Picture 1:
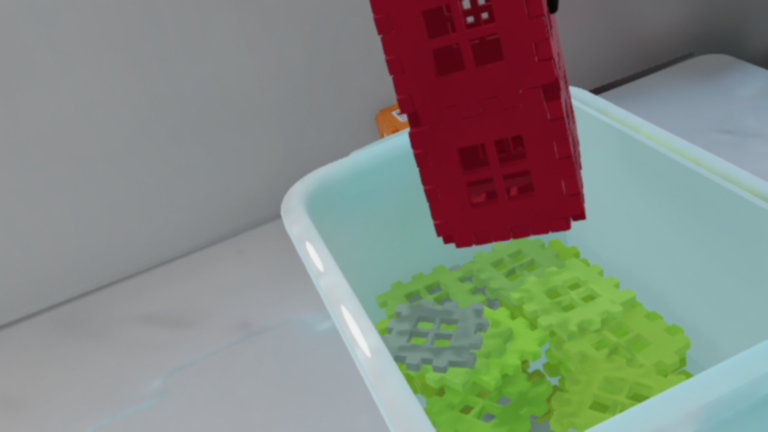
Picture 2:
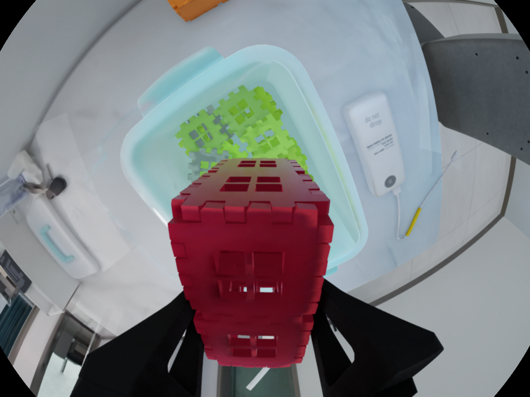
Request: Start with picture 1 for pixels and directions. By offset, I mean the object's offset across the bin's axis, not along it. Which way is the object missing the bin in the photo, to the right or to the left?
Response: It's missing it to the right.
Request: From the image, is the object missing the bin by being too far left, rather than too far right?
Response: No
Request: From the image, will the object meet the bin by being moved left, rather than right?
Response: Yes
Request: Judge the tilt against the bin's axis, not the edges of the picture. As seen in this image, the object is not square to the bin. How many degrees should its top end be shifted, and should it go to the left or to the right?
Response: 2.7 degrees, to the right
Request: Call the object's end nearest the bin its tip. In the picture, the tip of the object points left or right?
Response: right
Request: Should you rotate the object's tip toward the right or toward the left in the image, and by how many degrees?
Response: Toward the left, 2.7°
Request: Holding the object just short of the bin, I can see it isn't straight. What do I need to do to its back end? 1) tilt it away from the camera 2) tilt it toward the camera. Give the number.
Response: 2
